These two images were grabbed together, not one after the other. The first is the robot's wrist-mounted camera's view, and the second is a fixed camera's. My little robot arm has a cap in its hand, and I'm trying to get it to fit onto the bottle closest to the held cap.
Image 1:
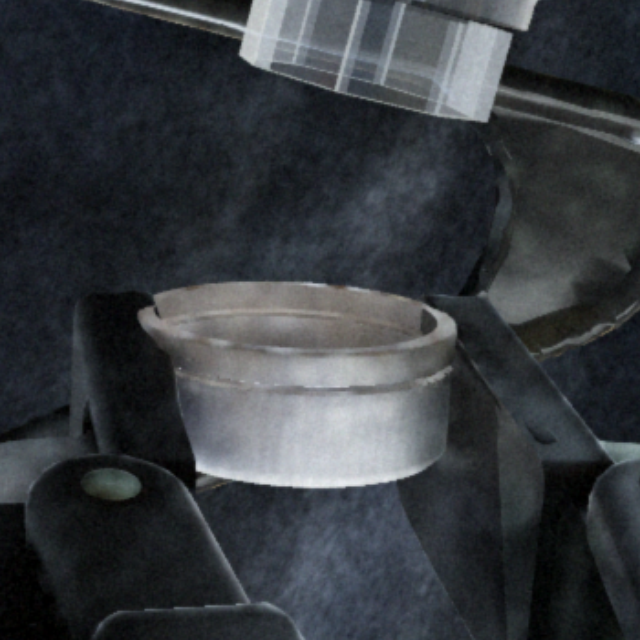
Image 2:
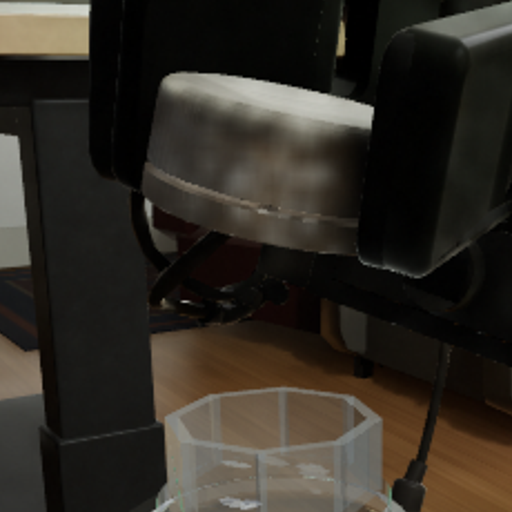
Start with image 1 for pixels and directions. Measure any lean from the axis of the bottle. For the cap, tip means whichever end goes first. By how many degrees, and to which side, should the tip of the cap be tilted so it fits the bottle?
13° to the right
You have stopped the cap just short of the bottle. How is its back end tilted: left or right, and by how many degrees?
Right, 13°
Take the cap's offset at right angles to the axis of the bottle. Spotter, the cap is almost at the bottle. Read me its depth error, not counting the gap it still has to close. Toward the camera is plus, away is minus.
+5.1 mm
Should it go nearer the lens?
No
